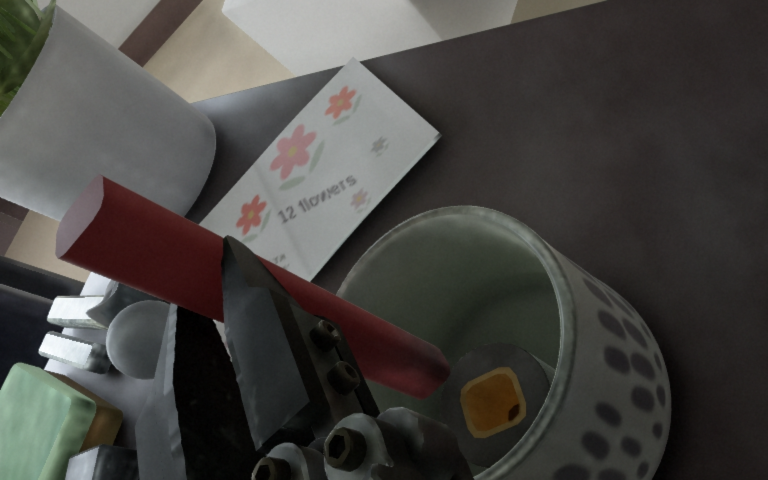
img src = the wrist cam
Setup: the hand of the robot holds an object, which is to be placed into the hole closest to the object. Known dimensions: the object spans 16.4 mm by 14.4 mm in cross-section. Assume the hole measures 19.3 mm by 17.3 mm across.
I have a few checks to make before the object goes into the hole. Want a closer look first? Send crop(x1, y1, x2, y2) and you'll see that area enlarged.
crop(270, 200, 550, 480)
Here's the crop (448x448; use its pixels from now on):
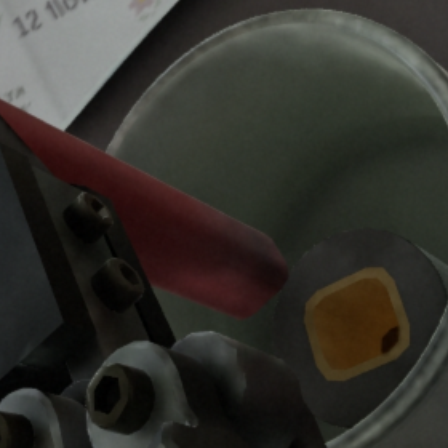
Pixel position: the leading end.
(251, 276)
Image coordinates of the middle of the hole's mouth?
(355, 323)
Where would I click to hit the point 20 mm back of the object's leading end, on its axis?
(193, 250)
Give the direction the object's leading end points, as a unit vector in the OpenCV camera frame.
[0.62, 0.41, 0.67]
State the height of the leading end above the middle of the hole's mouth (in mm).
25
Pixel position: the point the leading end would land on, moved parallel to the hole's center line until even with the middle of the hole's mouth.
(310, 303)
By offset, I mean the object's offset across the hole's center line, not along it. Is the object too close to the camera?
No.
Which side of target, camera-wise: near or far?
Far.
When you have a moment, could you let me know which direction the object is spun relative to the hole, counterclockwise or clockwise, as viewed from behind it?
Counterclockwise
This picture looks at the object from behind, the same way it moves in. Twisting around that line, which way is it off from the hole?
Counterclockwise.
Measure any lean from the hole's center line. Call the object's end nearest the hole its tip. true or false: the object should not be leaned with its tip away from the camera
false
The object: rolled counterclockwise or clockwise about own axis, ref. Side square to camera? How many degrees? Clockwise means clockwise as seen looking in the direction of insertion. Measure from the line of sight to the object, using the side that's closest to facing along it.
30° clockwise
